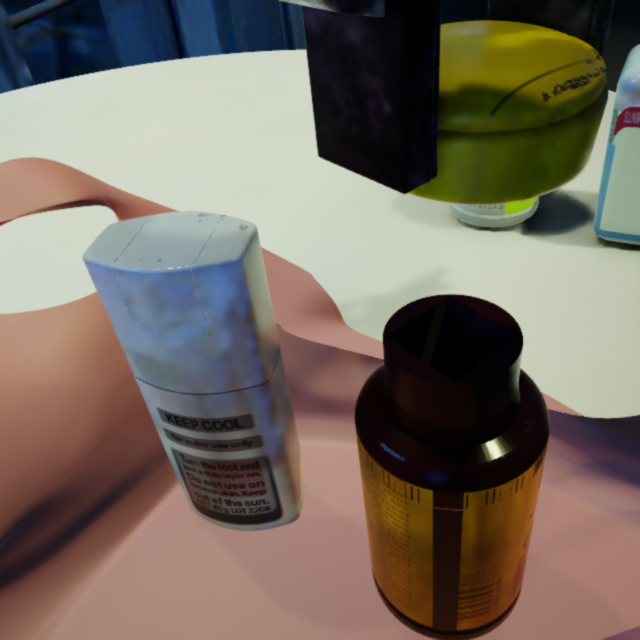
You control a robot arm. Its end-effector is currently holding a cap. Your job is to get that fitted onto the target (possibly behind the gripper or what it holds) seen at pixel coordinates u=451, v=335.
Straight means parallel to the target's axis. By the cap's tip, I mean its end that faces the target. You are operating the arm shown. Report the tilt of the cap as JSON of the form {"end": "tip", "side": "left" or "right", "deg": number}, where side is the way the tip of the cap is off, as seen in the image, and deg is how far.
{"end": "tip", "side": "left", "deg": 2.4}

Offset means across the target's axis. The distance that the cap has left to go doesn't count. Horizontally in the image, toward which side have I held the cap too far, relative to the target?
The right.

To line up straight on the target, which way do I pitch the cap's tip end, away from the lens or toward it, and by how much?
Toward the lens, 3.5°

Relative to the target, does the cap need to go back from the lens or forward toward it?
Back from the lens, 2 mm.
